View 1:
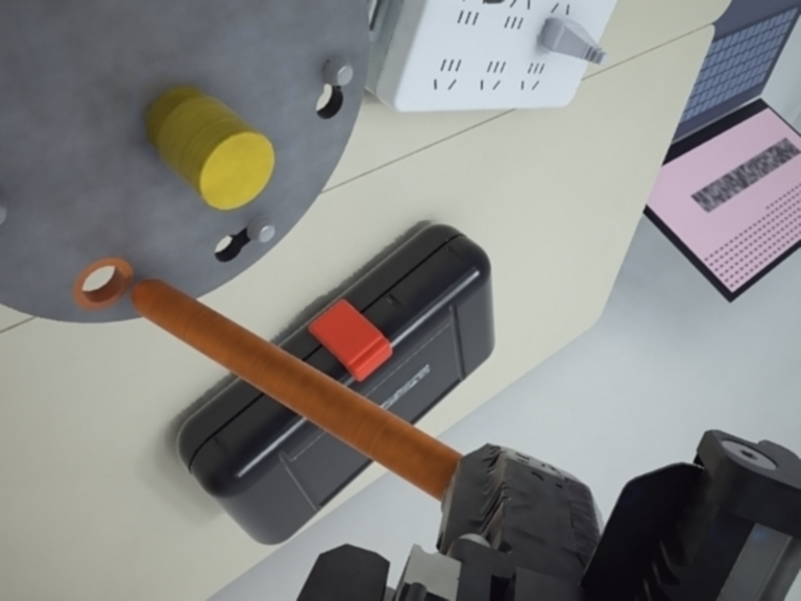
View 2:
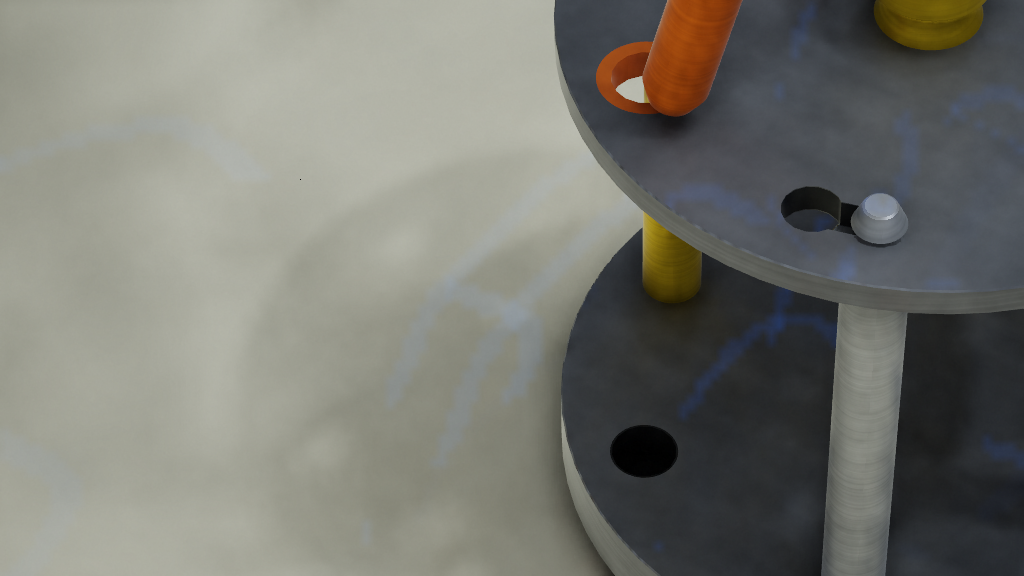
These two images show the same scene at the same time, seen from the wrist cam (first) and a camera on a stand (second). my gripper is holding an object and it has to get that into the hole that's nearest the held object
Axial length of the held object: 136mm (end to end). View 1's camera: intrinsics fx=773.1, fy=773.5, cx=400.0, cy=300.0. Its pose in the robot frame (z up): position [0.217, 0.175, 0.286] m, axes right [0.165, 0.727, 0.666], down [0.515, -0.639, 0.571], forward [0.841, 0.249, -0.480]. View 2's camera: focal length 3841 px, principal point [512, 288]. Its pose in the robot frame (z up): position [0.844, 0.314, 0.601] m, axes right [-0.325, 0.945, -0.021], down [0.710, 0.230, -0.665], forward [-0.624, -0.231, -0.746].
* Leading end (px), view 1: [142, 292]
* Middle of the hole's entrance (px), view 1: [103, 284]
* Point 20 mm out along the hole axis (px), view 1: [138, 325]
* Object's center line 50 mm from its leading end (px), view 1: [266, 366]
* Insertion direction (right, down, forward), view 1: [-0.67, -0.57, 0.48]
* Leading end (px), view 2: [670, 98]
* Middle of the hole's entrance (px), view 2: [647, 77]
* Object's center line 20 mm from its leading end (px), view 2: [697, 20]
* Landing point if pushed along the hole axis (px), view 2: [670, 115]
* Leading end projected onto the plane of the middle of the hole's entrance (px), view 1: [135, 283]
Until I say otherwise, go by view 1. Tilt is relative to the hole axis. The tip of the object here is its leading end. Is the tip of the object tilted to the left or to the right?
The tip is tilted to the left.
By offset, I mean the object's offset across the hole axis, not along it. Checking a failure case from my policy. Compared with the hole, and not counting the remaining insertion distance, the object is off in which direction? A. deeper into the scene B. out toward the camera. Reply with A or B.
A
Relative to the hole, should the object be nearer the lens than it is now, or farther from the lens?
Nearer
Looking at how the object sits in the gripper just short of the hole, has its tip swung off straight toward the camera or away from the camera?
Its tip has swung 2° away from the camera.
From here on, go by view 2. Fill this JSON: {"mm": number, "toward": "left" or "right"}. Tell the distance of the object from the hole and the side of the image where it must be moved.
{"mm": 4, "toward": "left"}
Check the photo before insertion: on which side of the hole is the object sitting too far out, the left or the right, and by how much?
The right, 4 mm
